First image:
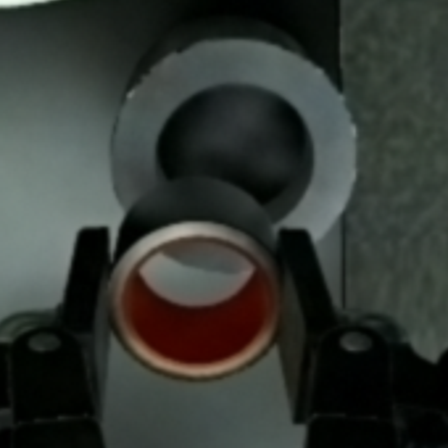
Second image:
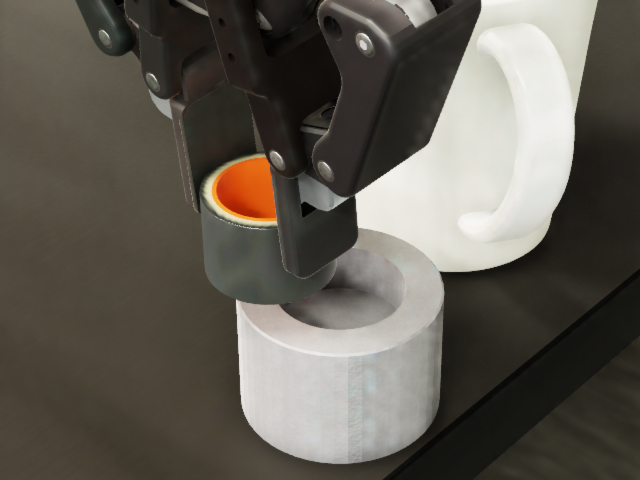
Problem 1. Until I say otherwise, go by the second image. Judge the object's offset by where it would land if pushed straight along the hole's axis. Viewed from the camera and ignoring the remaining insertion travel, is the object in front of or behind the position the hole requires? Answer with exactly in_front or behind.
in_front

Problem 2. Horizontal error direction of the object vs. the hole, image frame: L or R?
L

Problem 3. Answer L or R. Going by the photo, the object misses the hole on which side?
L

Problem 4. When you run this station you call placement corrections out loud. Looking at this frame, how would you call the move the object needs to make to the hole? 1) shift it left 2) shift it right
2
